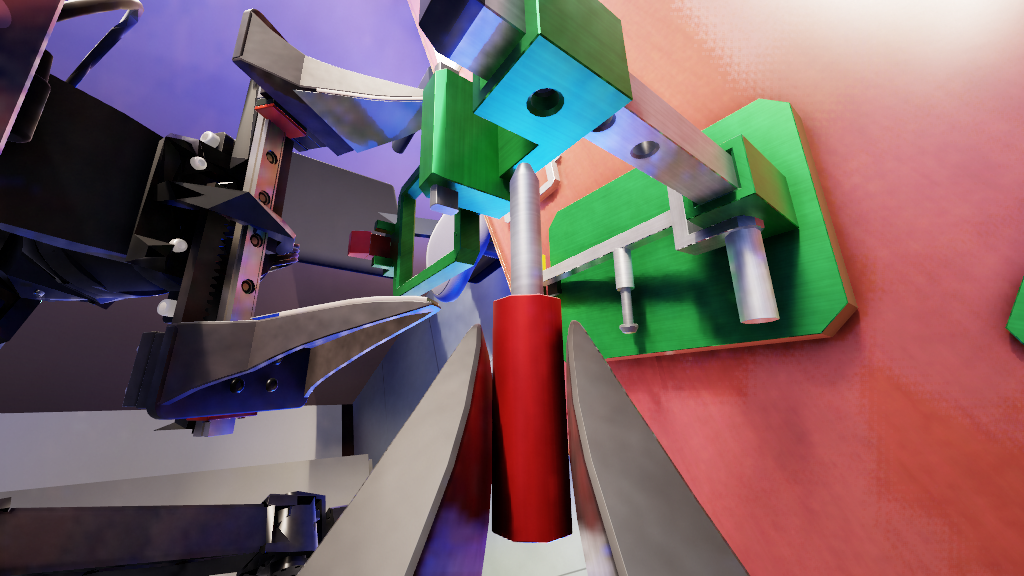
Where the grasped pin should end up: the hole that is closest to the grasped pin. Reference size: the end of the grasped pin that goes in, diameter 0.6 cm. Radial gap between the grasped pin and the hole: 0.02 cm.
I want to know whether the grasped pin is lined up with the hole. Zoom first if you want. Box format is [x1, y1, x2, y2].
[380, 60, 680, 360]
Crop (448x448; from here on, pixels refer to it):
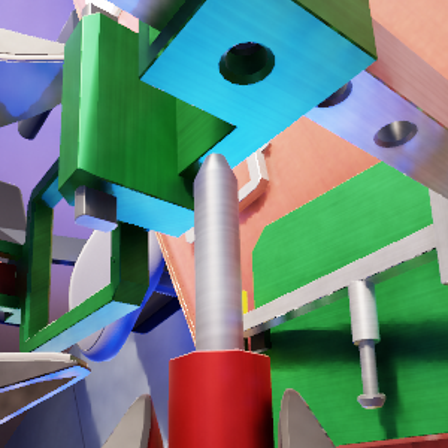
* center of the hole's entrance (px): (246, 63)
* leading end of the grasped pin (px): (215, 157)
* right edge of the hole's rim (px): (269, 61)
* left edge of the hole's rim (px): (223, 66)
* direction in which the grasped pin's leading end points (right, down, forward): [-0.01, -0.96, 0.29]
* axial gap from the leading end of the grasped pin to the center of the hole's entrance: 18.0 mm
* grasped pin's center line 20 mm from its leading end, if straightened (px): (222, 294)
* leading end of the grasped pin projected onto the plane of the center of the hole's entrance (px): (209, 51)
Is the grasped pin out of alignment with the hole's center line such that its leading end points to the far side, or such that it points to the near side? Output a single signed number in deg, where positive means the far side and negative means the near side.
1
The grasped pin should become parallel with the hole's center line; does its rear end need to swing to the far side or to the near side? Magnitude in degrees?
1° to the far side
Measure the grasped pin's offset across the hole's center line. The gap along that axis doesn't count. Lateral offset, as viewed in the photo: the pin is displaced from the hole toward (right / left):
Left
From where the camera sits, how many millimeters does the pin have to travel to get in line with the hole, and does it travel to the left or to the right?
5.3 mm, to the right
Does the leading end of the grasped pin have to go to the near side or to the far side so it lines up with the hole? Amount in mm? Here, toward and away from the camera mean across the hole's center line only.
3.1 mm to the far side
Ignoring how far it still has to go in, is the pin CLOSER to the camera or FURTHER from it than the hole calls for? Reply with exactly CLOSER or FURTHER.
CLOSER
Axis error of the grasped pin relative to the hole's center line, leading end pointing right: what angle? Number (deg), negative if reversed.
1
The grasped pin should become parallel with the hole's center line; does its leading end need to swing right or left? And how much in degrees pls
1° left
